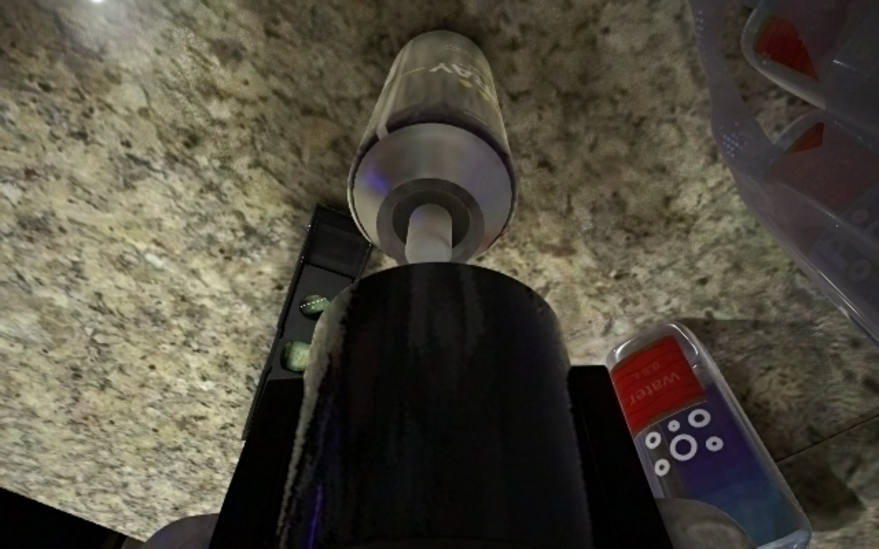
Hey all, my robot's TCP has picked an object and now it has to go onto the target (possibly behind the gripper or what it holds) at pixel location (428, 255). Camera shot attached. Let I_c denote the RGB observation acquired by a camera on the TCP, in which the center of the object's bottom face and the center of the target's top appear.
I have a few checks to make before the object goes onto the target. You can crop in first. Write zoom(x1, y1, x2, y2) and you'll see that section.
zoom(150, 49, 650, 549)
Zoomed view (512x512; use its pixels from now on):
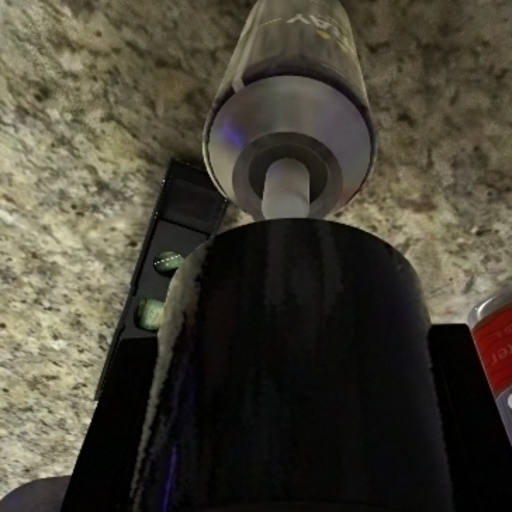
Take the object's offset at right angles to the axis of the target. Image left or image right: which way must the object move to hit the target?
Image left
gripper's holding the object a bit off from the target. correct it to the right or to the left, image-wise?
to the left
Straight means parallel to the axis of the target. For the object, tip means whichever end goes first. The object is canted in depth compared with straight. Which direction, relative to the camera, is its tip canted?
Toward the camera
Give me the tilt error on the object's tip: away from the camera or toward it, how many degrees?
Toward the camera, 6°
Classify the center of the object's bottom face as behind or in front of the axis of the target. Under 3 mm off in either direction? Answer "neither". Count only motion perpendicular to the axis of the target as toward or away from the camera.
Behind
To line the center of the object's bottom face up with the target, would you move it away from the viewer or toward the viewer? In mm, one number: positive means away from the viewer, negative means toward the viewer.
-4.8
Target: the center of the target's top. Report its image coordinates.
[285, 210]
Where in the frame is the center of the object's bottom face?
[296, 315]
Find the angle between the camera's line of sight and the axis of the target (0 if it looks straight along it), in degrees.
33
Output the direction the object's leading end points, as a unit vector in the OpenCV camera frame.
[0.00, -0.65, 0.76]
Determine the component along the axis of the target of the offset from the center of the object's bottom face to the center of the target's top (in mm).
31.7
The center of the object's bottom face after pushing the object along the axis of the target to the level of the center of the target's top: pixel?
[297, 227]
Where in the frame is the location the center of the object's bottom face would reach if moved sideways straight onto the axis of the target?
[281, 297]
